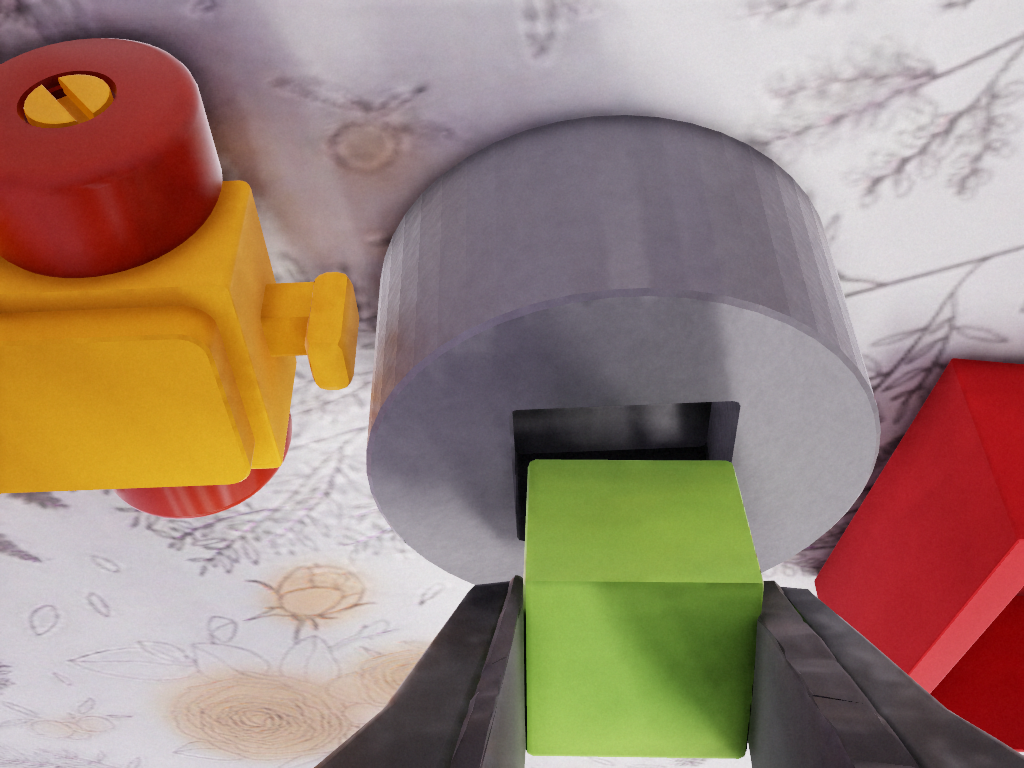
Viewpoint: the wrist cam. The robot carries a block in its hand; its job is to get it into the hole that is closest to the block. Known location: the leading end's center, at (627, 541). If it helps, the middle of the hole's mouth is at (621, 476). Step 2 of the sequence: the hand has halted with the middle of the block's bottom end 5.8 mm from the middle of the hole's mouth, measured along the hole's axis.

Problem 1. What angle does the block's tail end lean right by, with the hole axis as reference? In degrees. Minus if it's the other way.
0
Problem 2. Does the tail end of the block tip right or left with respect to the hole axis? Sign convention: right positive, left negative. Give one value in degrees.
0
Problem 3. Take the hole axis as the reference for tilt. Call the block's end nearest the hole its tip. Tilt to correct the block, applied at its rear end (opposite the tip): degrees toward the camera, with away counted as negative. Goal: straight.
-21°
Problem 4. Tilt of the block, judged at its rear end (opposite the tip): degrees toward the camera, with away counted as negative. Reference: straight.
21°
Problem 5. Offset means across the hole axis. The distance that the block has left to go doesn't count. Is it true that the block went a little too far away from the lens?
Yes
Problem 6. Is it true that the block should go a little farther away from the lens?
No
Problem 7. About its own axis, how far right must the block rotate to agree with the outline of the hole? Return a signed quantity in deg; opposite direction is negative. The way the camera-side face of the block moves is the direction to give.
-1
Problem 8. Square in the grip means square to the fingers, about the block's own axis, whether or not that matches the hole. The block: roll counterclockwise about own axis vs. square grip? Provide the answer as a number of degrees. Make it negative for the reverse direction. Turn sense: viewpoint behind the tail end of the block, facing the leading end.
-1
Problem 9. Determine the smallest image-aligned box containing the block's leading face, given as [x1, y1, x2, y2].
[528, 456, 733, 620]
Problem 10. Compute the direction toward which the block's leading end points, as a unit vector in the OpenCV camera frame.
[0.03, -0.46, 0.89]
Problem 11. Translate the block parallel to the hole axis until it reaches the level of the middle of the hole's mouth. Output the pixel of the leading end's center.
(623, 504)
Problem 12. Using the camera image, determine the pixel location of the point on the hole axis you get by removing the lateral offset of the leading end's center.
(625, 513)
